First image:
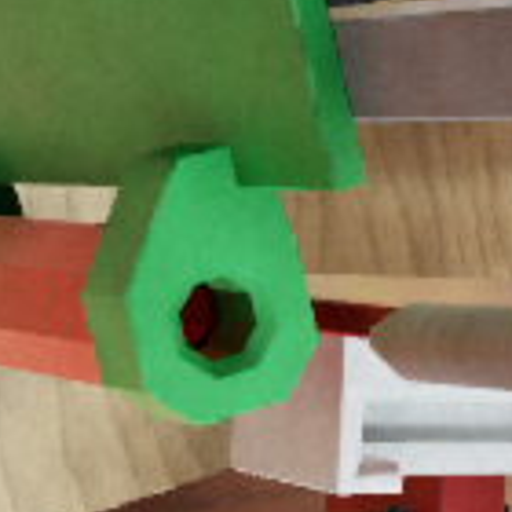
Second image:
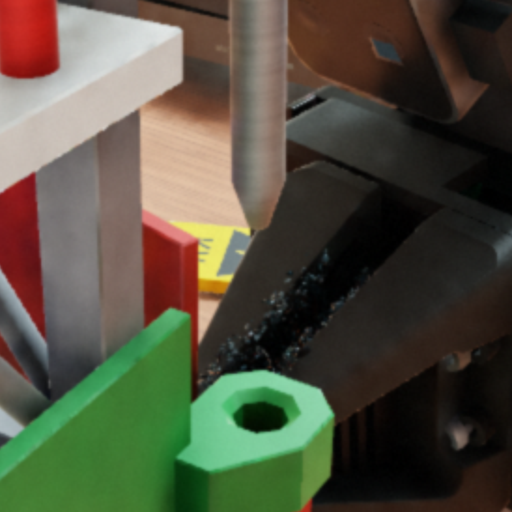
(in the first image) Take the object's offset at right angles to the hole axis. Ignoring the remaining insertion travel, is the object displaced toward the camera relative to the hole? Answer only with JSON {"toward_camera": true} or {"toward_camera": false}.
{"toward_camera": false}
